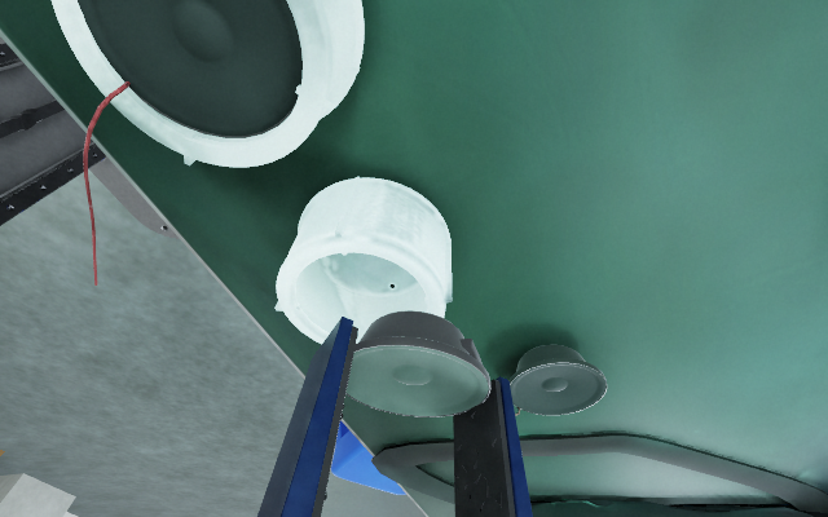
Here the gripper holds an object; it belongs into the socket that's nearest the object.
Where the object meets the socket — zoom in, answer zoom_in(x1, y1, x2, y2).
zoom_in(210, 127, 600, 517)
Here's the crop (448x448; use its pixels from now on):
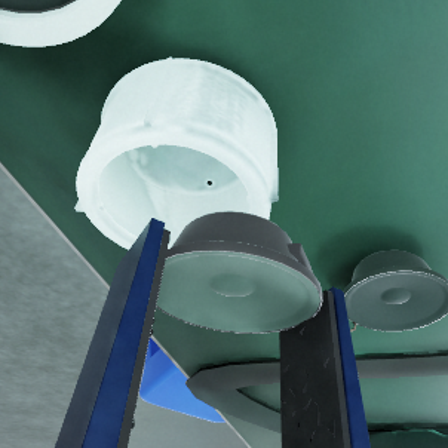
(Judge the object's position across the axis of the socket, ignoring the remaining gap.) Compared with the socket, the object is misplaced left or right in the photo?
Right
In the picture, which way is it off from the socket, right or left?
right
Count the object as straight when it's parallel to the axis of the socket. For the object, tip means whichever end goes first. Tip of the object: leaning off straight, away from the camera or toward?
Toward
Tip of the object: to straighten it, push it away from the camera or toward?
Away
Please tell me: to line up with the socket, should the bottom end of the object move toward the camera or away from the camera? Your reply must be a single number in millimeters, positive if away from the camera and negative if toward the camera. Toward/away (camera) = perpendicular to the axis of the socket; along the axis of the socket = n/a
-2.2
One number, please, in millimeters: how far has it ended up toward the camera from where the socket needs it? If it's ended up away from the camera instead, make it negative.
-2.2 mm
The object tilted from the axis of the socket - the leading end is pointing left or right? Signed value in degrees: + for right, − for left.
0.9
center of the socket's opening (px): x=173, y=205
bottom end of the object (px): x=236, y=238
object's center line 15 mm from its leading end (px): x=231, y=283
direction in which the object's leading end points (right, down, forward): [0.10, -0.72, 0.68]
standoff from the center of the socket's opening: 7.8 mm
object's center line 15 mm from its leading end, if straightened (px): x=233, y=280
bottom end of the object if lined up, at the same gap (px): x=168, y=224
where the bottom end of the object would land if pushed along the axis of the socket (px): x=238, y=220
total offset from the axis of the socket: 21.8 mm
